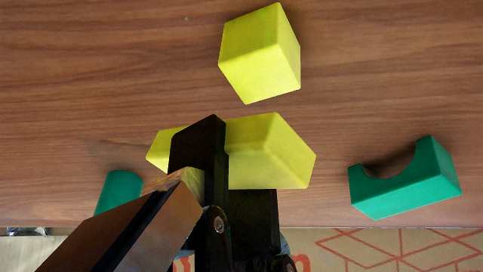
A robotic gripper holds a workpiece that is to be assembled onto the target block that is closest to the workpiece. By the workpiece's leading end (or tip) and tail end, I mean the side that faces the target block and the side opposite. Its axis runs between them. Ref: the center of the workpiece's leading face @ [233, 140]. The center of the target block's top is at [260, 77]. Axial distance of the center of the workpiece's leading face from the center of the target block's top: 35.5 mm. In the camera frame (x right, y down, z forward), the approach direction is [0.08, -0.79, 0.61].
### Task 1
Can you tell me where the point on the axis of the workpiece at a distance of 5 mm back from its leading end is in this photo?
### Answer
[229, 151]
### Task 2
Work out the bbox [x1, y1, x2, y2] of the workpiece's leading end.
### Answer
[158, 109, 317, 162]
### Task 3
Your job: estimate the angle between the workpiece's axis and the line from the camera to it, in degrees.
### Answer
64
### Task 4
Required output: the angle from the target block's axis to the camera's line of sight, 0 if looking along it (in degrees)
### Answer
44
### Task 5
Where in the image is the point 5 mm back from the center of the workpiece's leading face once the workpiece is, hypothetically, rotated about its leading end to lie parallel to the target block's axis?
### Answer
[231, 151]
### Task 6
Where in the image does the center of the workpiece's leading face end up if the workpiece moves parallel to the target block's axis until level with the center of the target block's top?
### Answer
[240, 77]
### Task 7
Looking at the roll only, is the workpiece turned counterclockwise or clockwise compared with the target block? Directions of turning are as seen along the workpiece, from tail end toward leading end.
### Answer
Counterclockwise
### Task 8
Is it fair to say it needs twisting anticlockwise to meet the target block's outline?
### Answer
No
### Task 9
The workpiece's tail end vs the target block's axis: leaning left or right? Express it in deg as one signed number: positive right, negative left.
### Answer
-11
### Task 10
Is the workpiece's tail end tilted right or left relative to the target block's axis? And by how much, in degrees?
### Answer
11° left
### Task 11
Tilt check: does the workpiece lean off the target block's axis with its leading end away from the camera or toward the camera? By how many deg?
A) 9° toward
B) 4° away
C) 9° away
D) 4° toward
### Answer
A
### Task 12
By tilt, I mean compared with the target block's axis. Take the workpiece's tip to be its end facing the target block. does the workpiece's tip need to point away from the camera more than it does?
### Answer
yes
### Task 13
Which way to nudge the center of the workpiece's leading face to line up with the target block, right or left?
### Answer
Right
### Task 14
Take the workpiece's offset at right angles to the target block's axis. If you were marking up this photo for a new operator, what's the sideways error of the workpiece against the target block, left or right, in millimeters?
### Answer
Left, 8.7 mm
